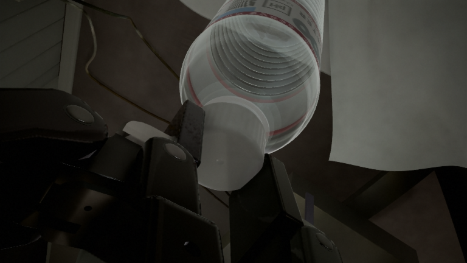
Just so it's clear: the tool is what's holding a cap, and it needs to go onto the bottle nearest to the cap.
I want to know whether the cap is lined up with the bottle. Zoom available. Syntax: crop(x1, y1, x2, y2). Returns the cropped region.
crop(130, 0, 310, 180)
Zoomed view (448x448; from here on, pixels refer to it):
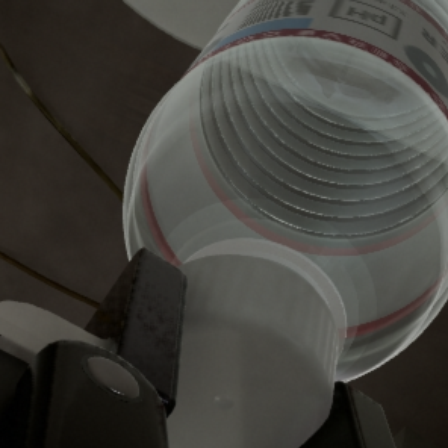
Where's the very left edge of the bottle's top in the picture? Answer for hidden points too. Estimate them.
[168, 289]
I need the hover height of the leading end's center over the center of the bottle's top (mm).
16.6
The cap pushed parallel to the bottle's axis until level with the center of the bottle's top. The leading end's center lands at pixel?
[263, 278]
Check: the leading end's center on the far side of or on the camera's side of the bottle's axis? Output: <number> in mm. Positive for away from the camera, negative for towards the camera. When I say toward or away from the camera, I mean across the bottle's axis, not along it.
-8.4
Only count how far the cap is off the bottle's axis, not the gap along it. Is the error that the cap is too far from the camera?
No
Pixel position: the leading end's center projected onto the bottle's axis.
[229, 387]
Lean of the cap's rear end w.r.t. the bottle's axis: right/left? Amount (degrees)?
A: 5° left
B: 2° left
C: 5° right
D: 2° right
C
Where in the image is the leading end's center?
[238, 340]
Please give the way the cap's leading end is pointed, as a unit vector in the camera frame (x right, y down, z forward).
[0.12, -0.58, 0.80]
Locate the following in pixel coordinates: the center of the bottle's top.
[254, 323]
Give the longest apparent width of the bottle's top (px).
185
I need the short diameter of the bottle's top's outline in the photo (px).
149
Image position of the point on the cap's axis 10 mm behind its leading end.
[227, 387]
